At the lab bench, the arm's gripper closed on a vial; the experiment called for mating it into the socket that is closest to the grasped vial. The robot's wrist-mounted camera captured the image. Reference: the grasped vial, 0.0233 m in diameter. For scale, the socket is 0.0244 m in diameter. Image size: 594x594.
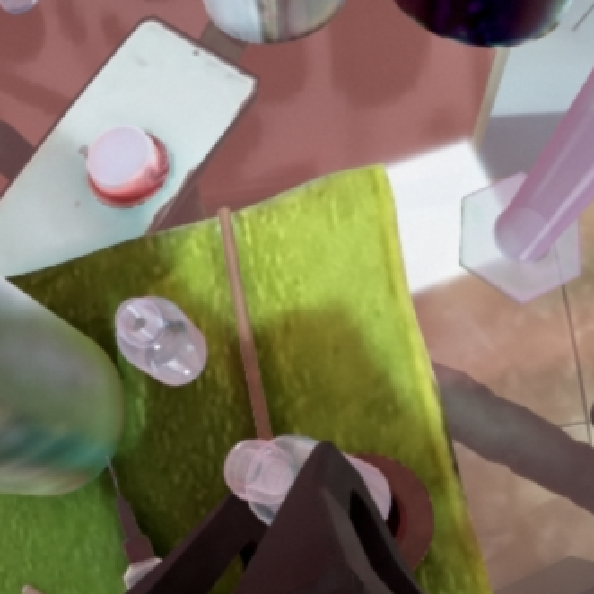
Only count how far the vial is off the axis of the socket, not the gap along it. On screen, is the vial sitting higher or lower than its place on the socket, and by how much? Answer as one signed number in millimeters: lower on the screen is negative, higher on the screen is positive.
+5.6 mm
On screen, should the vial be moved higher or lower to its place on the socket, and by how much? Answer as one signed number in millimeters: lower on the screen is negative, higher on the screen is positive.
-5.6 mm
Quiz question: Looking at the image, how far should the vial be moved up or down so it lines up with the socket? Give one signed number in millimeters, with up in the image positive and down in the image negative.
-5.6 mm
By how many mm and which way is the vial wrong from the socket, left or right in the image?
2.5 mm left
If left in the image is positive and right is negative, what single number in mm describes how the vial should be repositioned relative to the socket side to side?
-2.5 mm
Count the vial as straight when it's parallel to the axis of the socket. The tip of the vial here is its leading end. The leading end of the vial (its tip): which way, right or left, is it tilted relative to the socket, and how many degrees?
Right, 27°
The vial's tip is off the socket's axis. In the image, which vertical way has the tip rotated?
Down
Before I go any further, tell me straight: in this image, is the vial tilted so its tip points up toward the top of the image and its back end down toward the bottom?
No
